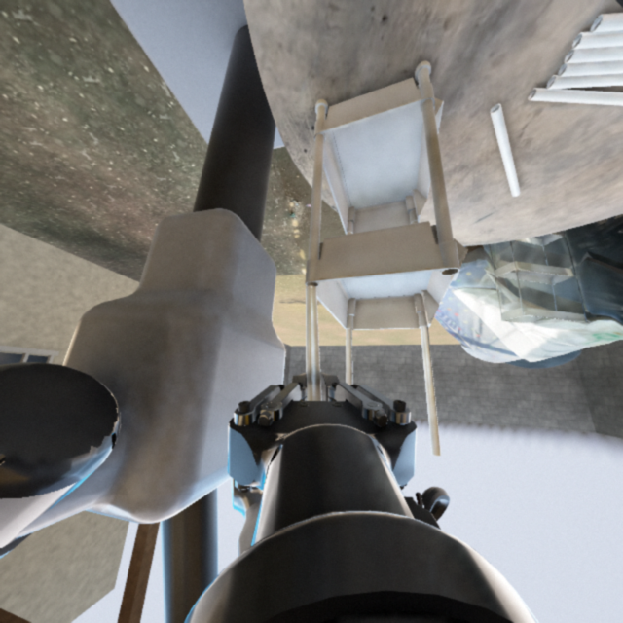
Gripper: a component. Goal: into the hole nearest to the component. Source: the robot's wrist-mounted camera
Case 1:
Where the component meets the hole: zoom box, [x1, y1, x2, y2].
[240, 240, 340, 340]
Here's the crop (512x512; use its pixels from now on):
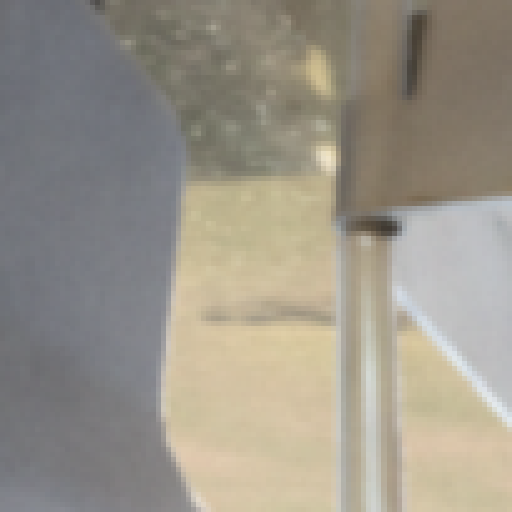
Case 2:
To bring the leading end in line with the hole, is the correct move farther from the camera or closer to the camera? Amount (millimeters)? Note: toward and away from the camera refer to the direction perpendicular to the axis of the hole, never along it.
Hard to tell from this view: somewhere between 7.0 mm closer and 6.0 mm farther. I'd look again from closer, or from another side.
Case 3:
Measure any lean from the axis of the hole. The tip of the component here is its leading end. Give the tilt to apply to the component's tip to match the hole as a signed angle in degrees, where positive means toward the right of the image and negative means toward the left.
+3°
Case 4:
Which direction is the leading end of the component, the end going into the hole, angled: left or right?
left
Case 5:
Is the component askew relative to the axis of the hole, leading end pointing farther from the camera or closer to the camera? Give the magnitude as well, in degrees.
Farther, 20 degrees
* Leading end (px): (364, 249)
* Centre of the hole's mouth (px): (370, 227)
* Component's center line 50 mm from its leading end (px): (368, 415)
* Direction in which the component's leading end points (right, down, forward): [-0.02, -0.80, 0.60]
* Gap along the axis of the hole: 3.8 mm
